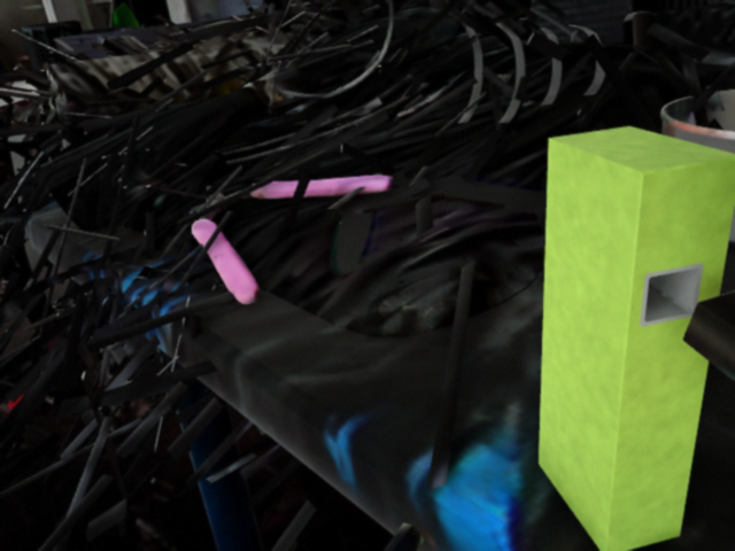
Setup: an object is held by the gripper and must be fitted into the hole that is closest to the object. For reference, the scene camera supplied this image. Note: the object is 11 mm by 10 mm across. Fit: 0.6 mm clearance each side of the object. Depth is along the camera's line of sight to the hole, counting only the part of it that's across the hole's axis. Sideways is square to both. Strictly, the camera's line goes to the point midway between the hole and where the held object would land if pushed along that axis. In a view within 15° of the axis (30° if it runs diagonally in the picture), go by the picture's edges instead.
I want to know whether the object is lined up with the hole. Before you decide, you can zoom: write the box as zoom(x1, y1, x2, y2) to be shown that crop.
zoom(565, 200, 735, 370)
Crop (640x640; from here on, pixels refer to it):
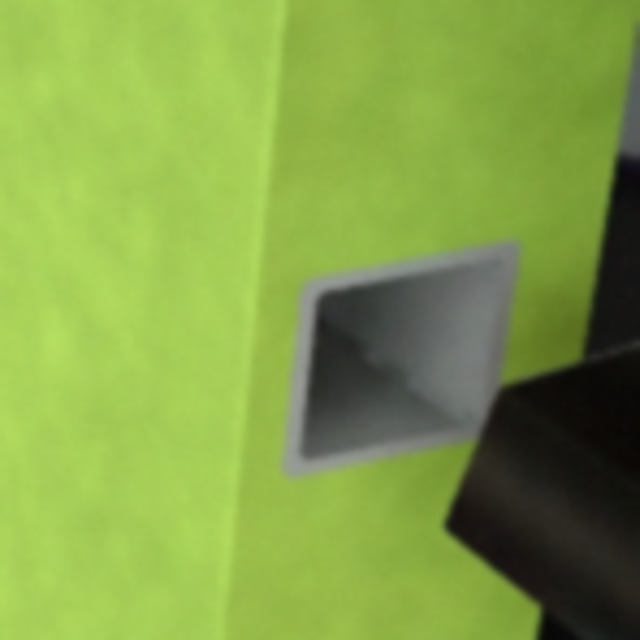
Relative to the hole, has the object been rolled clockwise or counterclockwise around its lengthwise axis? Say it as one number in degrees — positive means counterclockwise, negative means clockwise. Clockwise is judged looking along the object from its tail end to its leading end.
-2
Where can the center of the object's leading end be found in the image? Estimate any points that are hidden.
[541, 433]
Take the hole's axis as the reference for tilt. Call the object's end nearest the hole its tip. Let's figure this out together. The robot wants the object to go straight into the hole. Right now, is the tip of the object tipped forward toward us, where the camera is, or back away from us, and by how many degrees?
Forward toward us, 15 degrees.
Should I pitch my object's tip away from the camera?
Yes.
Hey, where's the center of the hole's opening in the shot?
[400, 360]
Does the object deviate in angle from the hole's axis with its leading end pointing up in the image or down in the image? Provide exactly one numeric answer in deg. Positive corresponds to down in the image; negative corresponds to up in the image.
-4
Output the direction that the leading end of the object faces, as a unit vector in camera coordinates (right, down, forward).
[-0.38, -0.53, 0.75]
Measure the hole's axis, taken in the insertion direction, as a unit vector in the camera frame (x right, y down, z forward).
[-0.22, -0.38, 0.90]
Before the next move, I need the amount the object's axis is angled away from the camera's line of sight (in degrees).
64°
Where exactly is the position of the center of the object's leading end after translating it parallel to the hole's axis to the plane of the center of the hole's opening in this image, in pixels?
[368, 328]
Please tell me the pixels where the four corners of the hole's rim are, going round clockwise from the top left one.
[317, 292], [503, 256], [478, 424], [298, 462]
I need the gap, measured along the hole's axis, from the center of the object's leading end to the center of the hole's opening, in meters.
0.014 m
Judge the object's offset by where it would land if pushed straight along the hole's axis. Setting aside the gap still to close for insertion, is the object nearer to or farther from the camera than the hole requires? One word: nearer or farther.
nearer
